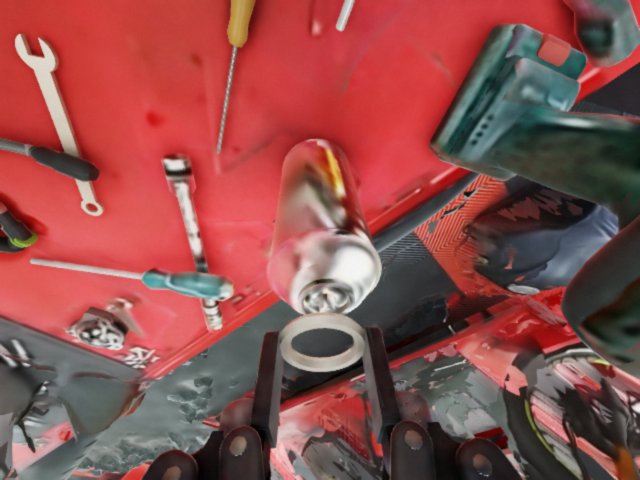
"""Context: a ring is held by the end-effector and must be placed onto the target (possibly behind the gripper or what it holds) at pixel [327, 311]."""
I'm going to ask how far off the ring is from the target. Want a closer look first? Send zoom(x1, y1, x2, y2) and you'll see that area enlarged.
zoom(270, 250, 400, 380)
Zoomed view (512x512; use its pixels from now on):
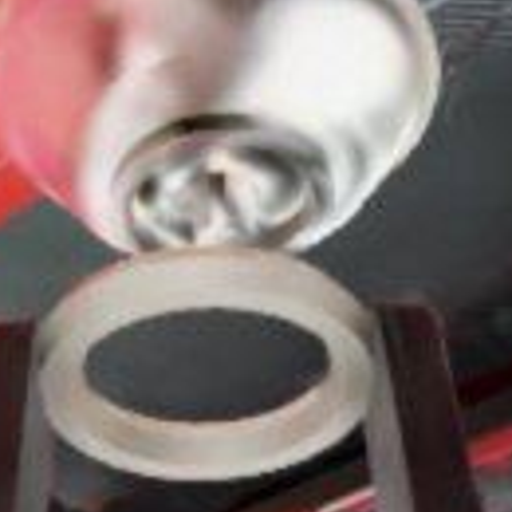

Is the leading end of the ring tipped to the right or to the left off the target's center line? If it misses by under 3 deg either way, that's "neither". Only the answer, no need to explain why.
neither

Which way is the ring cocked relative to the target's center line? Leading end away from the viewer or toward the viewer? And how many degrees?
Away, 1 deg

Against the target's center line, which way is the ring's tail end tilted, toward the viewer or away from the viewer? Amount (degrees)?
Toward, 1 deg

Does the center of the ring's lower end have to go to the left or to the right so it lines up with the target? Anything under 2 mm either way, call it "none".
Right

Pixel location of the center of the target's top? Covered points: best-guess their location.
(226, 242)

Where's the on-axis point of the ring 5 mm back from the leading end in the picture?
(207, 388)

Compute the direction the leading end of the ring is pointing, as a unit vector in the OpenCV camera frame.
[-0.03, -0.60, 0.80]

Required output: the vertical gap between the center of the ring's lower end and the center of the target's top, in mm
14.6 mm

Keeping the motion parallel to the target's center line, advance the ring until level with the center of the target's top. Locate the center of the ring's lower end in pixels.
(200, 247)
